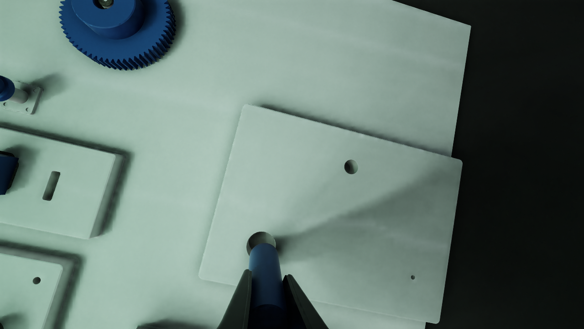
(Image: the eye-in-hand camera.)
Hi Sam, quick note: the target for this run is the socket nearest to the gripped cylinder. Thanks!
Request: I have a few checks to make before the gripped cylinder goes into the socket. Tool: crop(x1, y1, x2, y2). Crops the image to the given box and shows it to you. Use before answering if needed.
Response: crop(190, 189, 330, 329)
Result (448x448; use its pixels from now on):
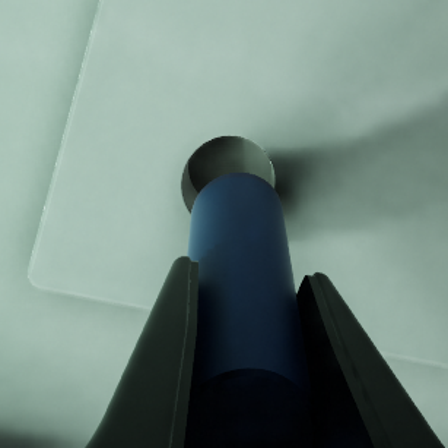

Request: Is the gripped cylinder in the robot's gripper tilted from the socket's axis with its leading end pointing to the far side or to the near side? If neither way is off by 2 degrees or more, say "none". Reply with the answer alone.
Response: near side

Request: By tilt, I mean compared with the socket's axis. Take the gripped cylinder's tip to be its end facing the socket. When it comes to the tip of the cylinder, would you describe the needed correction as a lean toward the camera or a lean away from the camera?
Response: Away

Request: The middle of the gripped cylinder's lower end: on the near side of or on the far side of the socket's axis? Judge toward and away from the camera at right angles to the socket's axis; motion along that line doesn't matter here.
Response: far side

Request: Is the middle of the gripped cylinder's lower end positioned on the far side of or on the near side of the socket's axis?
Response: far side

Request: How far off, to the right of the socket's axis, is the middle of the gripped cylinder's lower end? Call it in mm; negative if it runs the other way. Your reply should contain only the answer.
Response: 2

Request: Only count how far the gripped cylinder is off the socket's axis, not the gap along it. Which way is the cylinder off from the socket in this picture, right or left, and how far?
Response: Right, 2 mm

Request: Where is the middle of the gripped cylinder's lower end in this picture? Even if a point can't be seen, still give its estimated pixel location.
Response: [237, 215]

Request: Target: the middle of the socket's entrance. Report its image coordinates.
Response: [228, 183]

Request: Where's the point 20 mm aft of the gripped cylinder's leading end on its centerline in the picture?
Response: [239, 281]

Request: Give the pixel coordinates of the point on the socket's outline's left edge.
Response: [181, 181]

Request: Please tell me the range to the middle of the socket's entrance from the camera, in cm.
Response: 14.0 cm

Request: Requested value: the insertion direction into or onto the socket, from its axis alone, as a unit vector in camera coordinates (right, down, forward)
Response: [-0.11, 0.09, 0.99]

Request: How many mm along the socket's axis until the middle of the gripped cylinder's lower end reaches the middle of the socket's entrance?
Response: 5 mm

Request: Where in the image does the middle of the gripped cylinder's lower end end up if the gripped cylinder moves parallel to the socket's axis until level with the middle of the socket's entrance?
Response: [237, 206]

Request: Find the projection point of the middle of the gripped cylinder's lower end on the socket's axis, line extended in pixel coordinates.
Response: [227, 191]
